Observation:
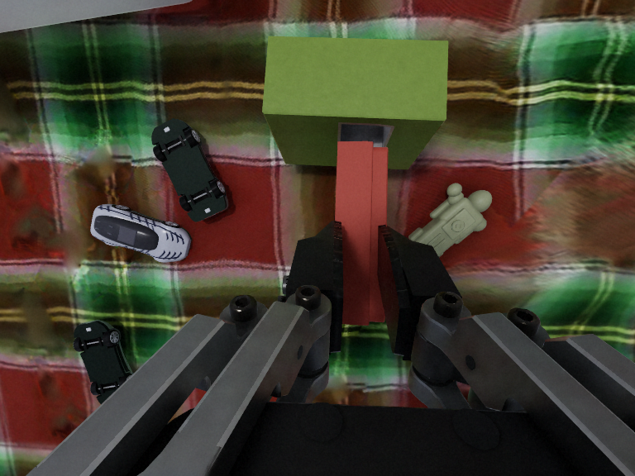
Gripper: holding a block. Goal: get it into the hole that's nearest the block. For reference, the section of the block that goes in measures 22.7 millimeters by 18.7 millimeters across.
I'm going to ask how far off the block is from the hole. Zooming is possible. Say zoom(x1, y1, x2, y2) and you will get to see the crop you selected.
zoom(170, 10, 550, 390)
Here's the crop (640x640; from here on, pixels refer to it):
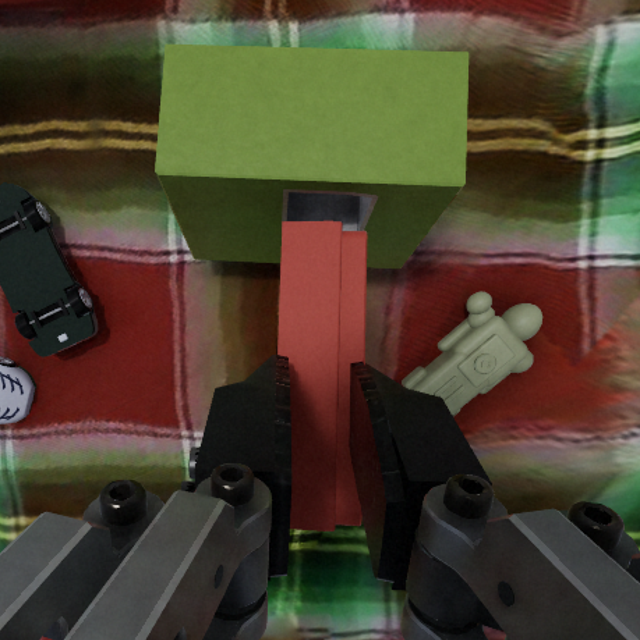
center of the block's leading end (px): (325, 239)
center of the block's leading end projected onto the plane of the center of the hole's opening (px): (327, 197)
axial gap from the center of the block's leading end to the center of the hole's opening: 10.6 mm
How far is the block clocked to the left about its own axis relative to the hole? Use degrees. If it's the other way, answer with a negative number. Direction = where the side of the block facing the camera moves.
6
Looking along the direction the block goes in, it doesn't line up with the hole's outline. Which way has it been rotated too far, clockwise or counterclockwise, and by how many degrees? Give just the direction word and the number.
counterclockwise 6
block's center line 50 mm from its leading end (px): (318, 449)
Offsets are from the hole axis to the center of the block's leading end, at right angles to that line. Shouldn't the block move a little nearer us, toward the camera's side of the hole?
No
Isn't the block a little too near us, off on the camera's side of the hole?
Yes
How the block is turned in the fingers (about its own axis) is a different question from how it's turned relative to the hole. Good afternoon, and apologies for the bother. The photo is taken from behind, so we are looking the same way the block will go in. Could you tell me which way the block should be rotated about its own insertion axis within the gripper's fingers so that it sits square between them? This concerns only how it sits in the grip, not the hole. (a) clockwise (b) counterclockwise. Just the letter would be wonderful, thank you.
a
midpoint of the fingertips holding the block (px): (313, 366)
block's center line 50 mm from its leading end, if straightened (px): (314, 448)
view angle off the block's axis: 69°
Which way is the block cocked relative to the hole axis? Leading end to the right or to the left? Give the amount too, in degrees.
left, 1°
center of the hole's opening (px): (325, 214)
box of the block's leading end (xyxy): [282, 220, 366, 256]
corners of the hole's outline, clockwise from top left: (288, 192), (373, 195), (357, 233), (286, 230)
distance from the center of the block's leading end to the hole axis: 10.0 mm
